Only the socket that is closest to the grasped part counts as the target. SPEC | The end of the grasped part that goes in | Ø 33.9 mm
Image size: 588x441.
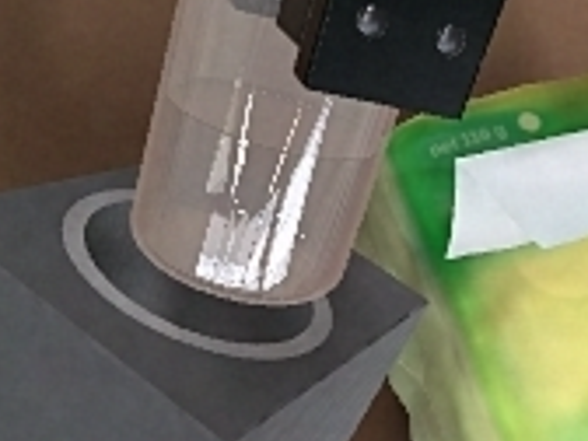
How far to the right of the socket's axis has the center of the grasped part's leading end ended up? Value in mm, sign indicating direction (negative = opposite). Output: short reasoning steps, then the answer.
Leading end at (234, 259), socket at (203, 266)
Gap along the axis ≈ 3.6 mm
Pushed straight in, it lands at (225, 277)
Its miss has a component of 25.0 px right
Scale that way ≈ 6.38 px/mm
Offset = 25.0 / 6.38 = 3.9 mm
=> 3.9
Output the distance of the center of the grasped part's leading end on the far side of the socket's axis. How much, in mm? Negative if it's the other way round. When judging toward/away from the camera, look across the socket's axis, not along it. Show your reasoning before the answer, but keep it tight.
Leading end at (234, 259), socket at (203, 266)
Gap along the axis ≈ 3.6 mm
Pushed straight in, it lands at (225, 277)
Its miss has a component of 0.8 px to the near side
Scale that way ≈ 2.98 px/mm
Offset = 0.8 / 2.98 = 0.3 mm
=> -0.3
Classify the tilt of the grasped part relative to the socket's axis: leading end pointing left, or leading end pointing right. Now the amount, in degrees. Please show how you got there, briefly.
Leading end at (234, 259)
30 mm back along its center line: (285, 74)
If it were straight, that would be at (313, 87)
The difference has a component of 31.1 px left
At about 7.07 px/mm, that's 31.1 / 7.07 = 4.4 mm
Its rear end leans asin(4.4 / 30) = 8° that way, so its leading end points right
=> 8 degrees right
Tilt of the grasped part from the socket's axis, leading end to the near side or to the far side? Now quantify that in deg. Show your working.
If it were straight, the grasped part would be seen about 63° from end-on
It's seen about 66° from end-on
Its rear end leans 66 - 63 = 3° to the far side, so its leading end points to the near side
=> 3 degrees to the near side
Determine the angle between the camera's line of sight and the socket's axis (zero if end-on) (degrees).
62
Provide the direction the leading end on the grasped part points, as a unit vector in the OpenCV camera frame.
[-0.28, 0.87, 0.41]
